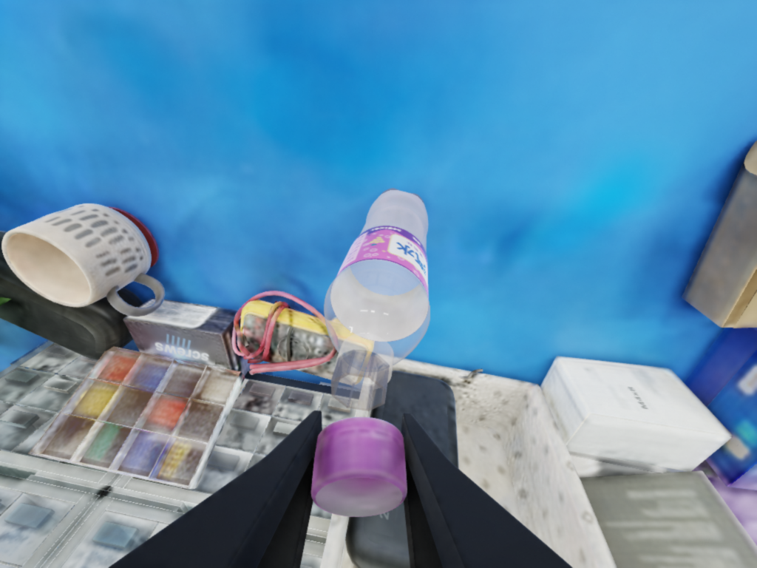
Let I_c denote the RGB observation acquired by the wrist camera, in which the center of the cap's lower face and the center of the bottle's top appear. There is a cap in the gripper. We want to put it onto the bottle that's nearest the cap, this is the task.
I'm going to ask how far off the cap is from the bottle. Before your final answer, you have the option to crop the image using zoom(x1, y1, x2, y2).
zoom(240, 290, 460, 510)
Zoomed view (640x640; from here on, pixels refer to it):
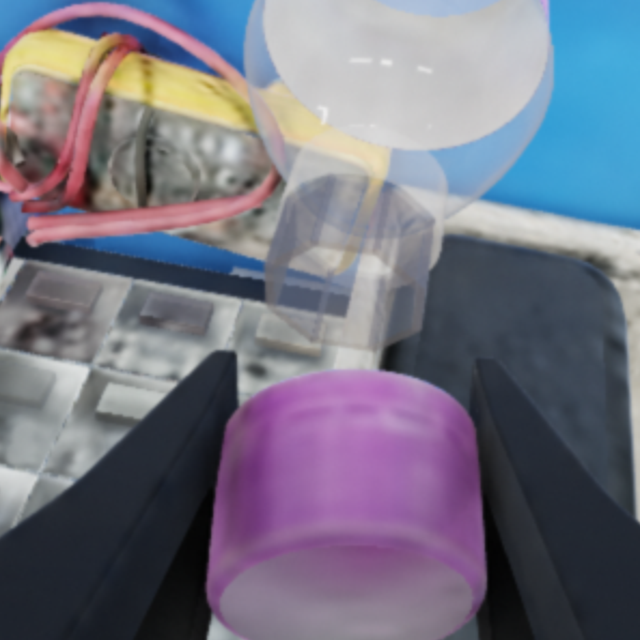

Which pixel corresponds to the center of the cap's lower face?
(350, 442)

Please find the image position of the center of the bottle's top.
(343, 298)

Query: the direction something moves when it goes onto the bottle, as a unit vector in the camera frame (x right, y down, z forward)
[0.13, -0.53, 0.84]

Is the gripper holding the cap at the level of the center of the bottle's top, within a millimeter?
No

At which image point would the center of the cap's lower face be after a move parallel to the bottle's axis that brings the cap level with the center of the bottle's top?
(379, 290)

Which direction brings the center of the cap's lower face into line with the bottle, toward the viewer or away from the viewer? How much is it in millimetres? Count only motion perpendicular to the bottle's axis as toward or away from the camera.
3.4 mm away

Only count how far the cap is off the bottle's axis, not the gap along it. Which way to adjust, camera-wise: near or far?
Far.

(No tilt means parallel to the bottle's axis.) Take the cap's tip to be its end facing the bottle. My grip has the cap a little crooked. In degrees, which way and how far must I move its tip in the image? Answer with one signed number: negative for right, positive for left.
-10°

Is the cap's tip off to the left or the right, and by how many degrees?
The left, 10°

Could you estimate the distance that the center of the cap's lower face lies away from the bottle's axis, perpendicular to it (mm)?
5.8

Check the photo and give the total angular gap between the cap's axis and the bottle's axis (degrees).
10
